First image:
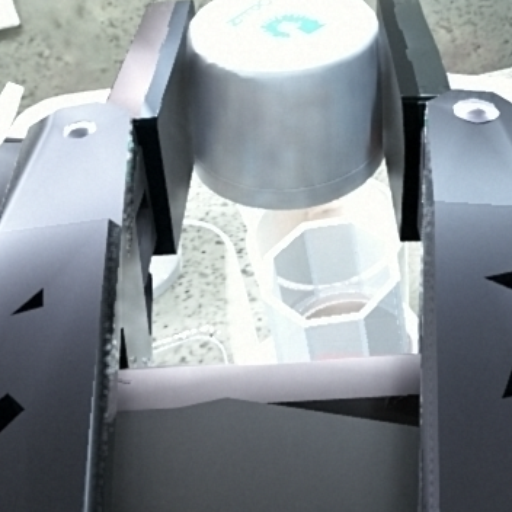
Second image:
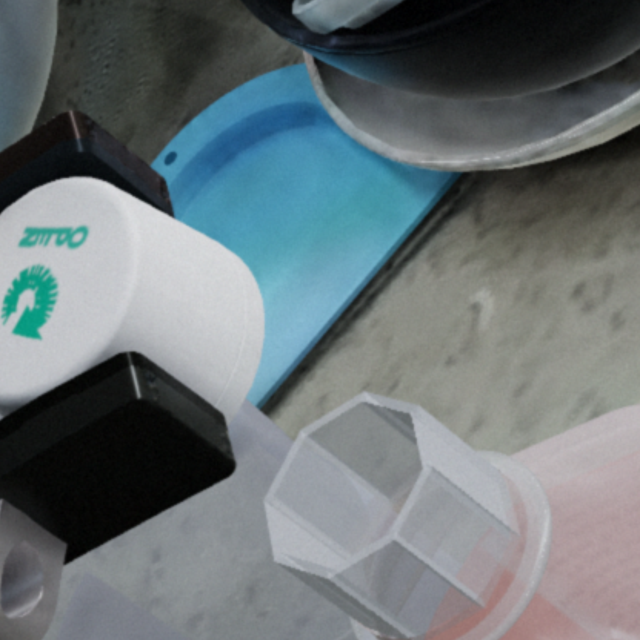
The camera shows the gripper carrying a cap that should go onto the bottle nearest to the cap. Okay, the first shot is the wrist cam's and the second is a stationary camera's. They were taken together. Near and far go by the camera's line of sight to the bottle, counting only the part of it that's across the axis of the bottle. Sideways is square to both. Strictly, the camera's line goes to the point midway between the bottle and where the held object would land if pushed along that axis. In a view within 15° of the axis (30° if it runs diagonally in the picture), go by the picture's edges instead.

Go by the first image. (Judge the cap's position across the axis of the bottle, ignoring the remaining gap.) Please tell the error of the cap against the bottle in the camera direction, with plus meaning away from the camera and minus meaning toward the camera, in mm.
-3.8 mm
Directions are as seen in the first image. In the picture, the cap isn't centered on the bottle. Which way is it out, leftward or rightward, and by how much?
Leftward, 3.3 mm
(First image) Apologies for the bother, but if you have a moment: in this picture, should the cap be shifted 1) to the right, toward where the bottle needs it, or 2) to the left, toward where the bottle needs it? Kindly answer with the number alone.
1
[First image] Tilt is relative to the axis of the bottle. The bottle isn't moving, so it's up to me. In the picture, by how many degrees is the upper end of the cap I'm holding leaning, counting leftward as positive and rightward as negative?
-6°
